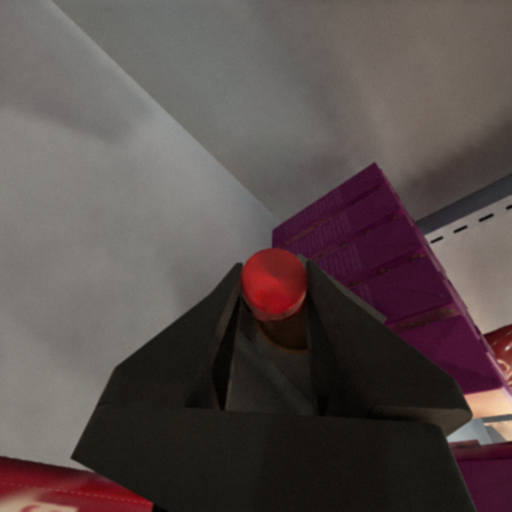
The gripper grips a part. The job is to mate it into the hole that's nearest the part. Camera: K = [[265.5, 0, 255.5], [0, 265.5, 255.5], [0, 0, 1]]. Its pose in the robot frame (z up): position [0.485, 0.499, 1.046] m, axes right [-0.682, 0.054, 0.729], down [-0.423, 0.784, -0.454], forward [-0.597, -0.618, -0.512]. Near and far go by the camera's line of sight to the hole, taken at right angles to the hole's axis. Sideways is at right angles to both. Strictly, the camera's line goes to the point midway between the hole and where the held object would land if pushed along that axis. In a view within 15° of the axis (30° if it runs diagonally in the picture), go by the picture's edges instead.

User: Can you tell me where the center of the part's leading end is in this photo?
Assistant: [273, 290]
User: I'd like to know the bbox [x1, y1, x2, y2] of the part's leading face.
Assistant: [241, 260, 306, 323]
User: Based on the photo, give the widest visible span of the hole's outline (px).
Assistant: 72 px
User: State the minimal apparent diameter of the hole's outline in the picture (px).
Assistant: 57 px
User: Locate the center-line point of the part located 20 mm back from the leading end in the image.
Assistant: [273, 278]
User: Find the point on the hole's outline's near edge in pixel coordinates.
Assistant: [279, 345]
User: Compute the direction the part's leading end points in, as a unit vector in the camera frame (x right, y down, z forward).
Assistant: [0.05, 0.37, 0.93]
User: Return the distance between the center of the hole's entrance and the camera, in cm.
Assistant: 15.1 cm
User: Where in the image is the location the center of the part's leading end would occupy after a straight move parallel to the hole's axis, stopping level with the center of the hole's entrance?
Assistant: [266, 309]
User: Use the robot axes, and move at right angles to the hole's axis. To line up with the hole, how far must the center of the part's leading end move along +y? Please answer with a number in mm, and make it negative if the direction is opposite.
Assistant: 4.0
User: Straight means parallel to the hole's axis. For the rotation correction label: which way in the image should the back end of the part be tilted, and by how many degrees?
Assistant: Right, 3°
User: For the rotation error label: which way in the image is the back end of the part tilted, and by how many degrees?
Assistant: Left, 3°
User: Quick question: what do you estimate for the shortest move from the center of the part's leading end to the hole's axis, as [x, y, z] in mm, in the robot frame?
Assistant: [-10.7, 4.0, 8.3]
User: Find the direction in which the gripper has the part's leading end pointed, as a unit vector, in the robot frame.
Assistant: [-0.75, -0.28, -0.60]
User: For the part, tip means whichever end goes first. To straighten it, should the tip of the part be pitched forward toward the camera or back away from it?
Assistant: The tip should be pitched forward toward the camera.
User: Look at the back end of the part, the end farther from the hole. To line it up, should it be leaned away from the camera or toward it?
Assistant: Away
